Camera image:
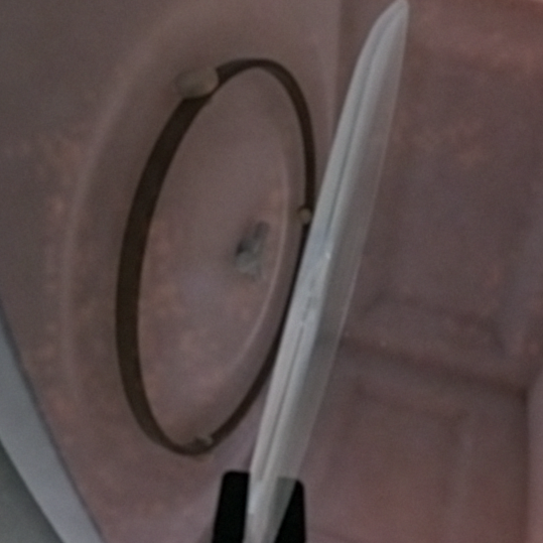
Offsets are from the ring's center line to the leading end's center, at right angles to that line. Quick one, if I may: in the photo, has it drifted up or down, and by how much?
Down, 3.0 mm

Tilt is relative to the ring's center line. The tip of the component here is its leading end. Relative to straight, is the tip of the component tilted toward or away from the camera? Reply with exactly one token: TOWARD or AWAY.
TOWARD

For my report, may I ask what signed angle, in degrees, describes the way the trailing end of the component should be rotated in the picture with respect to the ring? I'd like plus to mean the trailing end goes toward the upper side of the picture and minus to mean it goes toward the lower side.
+2°

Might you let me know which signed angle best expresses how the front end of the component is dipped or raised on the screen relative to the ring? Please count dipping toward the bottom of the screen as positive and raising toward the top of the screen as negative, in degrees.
-2°

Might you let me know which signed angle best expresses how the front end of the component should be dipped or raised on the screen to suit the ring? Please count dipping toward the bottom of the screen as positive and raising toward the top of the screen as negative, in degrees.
+2°
